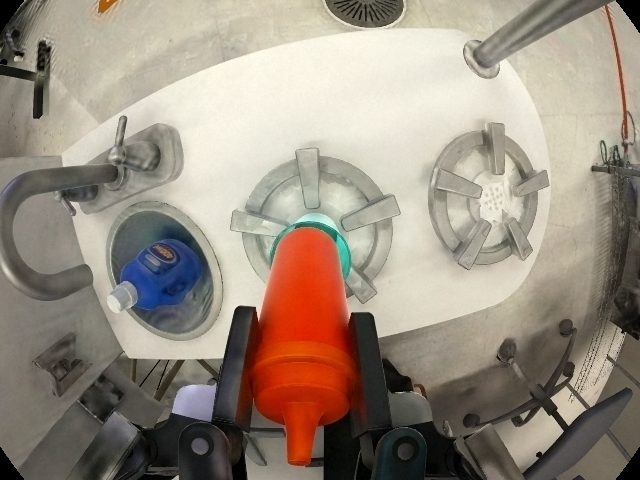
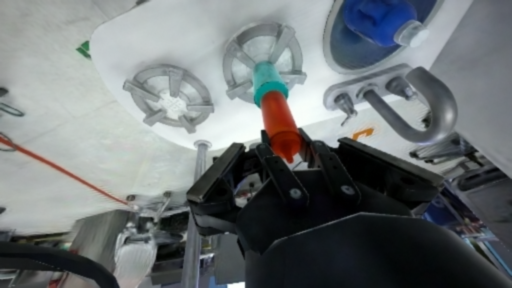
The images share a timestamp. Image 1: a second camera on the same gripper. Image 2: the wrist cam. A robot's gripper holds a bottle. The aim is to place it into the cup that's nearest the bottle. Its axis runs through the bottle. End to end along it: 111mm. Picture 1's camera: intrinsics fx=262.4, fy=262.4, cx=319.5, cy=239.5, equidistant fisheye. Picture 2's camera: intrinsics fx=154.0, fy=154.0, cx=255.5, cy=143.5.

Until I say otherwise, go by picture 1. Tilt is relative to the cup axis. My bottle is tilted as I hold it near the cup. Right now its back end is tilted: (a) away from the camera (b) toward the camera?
a
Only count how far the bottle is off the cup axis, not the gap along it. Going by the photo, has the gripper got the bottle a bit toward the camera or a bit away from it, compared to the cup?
A bit toward the camera, 5.1 mm.
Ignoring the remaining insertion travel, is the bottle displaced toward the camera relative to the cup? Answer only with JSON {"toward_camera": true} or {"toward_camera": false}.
{"toward_camera": true}
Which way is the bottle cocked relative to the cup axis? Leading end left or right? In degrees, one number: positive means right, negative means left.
-5.1
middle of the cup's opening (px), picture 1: (310, 262)
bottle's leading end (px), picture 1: (307, 255)
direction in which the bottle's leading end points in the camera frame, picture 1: [-0.02, -0.44, 0.90]
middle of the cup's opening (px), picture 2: (271, 97)
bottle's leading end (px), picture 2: (272, 102)
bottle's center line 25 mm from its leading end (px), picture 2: (275, 111)
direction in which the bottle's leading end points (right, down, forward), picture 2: [-0.05, -0.66, 0.75]
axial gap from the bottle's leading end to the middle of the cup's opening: 0.0040 m
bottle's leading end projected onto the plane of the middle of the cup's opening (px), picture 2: (272, 100)
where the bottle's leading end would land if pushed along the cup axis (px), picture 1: (307, 253)
